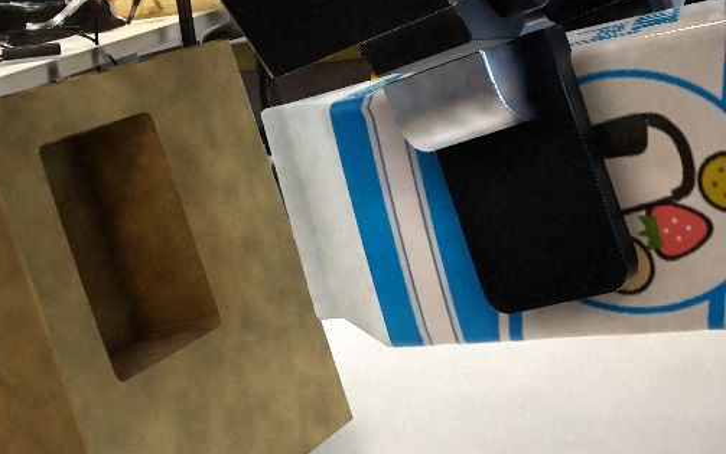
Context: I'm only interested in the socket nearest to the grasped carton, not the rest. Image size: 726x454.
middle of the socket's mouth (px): [134, 241]
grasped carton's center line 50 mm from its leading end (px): [532, 180]

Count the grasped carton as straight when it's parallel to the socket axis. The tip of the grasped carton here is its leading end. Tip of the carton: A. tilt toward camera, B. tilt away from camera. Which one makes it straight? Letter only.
A

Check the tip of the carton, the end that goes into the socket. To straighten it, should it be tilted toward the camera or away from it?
Toward the camera
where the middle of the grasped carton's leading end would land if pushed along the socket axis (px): [218, 233]
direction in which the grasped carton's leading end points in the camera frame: [-0.77, 0.13, 0.63]

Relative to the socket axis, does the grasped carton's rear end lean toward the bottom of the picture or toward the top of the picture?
down

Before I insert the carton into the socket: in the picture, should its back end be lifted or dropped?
Lifted

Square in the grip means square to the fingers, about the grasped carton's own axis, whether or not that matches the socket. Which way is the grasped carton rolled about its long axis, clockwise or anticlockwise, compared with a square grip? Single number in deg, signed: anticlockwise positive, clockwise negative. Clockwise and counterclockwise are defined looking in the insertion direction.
+1

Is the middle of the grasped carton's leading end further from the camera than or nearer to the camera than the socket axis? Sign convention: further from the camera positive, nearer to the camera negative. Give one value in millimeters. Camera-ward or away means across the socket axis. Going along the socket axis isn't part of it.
+23

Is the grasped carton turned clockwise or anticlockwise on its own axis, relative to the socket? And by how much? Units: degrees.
anticlockwise, 1°
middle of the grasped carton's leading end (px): [289, 216]
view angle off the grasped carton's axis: 52°
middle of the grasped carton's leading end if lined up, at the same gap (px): [207, 222]
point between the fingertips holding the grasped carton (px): [612, 261]
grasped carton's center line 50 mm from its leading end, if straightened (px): [531, 157]
